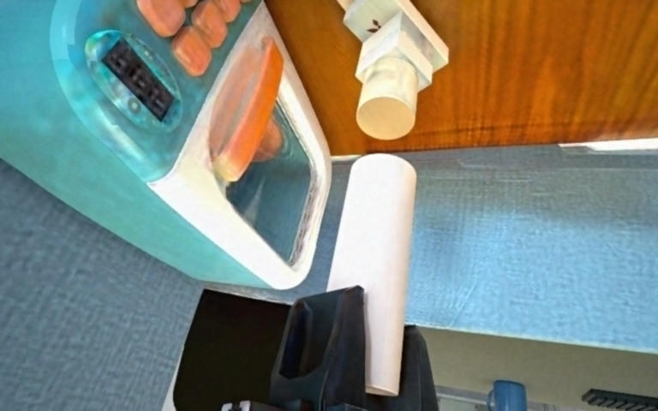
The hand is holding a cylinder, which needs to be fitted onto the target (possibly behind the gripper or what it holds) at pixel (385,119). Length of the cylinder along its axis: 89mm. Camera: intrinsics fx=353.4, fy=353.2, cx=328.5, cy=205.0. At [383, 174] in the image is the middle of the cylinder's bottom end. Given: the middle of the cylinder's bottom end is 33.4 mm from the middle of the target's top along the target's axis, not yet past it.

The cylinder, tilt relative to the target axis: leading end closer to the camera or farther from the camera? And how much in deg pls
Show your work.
Leading end at [383, 174]
50 mm back along its center line: [368, 277]
If it were straight, that would be at [368, 276]
The difference has a component of 0.9 px farther from the camera
At about 0.96 px/mm, that's 0.9 / 0.96 = 0.9 mm
Its back end leans asin(0.9 / 50) = 1° that way, so its leading end points closer to the camera
Answer: 1° closer
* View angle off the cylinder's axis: 53°
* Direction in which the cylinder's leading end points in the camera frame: [0.19, -0.84, 0.50]
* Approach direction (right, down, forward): [0.19, -0.83, 0.52]
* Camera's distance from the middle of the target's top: 18.6 cm
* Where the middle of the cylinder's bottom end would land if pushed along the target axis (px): [390, 122]
